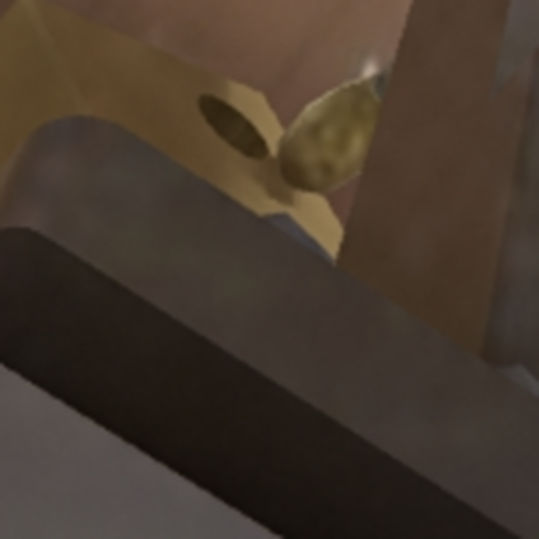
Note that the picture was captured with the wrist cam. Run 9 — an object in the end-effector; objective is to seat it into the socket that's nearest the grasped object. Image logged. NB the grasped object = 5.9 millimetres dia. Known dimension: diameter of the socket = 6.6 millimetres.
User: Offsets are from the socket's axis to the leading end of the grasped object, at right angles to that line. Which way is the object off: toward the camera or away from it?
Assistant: Toward the camera, 3.6 mm.
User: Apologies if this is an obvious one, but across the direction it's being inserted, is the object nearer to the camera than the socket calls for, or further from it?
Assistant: nearer
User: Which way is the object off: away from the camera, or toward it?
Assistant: toward
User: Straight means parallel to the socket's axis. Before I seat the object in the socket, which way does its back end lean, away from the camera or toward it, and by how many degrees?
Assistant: Toward the camera, by 14 degrees.
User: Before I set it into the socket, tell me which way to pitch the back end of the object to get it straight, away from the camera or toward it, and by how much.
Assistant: Away from the camera by 14°
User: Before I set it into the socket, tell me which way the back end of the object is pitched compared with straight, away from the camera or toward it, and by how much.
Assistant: Toward the camera by 14°
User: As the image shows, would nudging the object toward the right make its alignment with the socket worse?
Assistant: Yes
